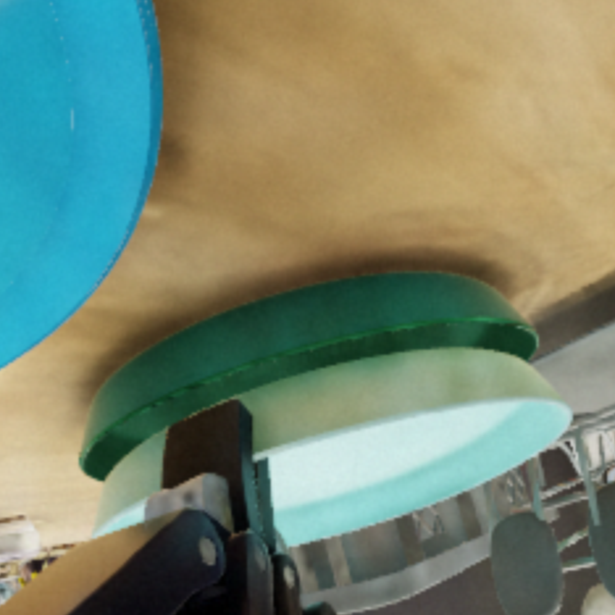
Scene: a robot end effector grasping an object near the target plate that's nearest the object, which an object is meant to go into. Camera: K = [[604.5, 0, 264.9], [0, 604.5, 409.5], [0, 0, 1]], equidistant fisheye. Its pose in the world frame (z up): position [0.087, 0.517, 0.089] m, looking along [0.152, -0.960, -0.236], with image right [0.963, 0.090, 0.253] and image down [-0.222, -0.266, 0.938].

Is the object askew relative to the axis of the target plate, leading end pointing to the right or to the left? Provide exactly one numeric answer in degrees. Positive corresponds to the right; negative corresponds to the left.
0
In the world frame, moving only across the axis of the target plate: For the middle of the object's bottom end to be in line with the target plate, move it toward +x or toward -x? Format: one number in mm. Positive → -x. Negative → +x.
0.1
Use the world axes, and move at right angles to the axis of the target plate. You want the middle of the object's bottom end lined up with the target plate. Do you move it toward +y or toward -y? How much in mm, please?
Can't tell exactly from this view: probably between 8.0 mm -y and 7.0 mm +y. I'd look again from closer, or from another side.
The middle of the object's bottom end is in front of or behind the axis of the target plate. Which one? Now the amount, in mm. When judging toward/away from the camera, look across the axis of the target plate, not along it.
Hard to tell from this view: probably between 7.0 mm in front and 15.0 mm behind. A closer look or another angle would help.
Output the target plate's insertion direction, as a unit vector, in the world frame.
[0.00, 0.00, -1.00]
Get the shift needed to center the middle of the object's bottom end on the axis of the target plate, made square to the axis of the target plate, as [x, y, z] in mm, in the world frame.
[-0.1, -1.3, 0.0]
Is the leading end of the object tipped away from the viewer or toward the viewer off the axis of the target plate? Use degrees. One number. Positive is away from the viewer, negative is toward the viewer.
7
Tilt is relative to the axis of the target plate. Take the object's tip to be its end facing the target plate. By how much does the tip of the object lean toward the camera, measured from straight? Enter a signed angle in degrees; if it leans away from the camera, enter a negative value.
-7°
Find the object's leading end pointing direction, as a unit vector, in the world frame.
[0.03, -0.11, -0.99]
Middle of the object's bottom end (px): (323,450)
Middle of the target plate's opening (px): (314,421)
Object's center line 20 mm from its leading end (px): (337,499)
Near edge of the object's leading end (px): (300,368)
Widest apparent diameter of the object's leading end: 438 px
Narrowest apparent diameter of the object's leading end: 126 px
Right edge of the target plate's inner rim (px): (524,359)
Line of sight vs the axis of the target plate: 79°
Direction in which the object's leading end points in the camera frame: [-0.23, -0.91, 0.35]
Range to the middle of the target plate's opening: 23.9 cm
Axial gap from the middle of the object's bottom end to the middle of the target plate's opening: 12.3 mm
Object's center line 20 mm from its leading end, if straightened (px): (337,499)
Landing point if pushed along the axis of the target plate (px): (314,420)
